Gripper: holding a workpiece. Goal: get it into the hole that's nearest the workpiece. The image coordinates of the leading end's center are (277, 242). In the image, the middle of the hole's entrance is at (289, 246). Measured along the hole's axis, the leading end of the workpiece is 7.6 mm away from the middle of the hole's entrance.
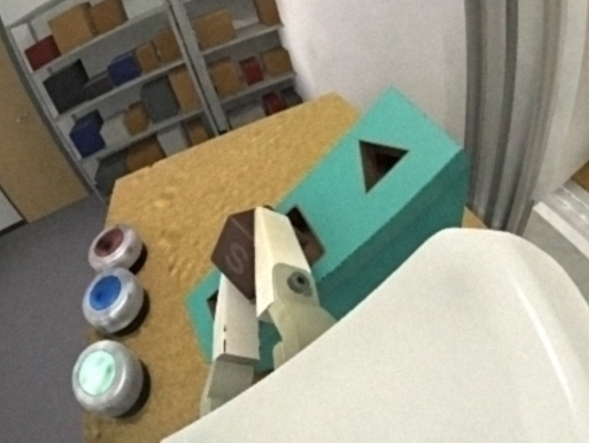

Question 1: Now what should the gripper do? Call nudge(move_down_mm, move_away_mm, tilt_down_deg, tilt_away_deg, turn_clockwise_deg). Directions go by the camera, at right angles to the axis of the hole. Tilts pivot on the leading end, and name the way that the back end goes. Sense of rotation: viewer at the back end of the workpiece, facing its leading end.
nudge(1.2, -2.4, -21, 7, 10)
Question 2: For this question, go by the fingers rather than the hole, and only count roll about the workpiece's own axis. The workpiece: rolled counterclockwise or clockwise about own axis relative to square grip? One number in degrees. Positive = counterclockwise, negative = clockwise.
7.4
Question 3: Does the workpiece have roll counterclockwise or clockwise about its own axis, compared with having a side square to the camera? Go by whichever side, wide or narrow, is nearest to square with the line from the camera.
counterclockwise
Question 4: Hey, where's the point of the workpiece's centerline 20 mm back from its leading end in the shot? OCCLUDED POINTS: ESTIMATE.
(253, 252)
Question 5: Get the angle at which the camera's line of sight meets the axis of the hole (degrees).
39.6
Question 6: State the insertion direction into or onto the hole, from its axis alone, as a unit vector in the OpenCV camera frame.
[0.61, 0.31, 0.73]
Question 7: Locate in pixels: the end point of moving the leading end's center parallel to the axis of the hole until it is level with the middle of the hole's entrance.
(286, 244)
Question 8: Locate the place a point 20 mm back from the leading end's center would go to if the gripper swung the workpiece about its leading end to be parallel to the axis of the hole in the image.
(251, 237)
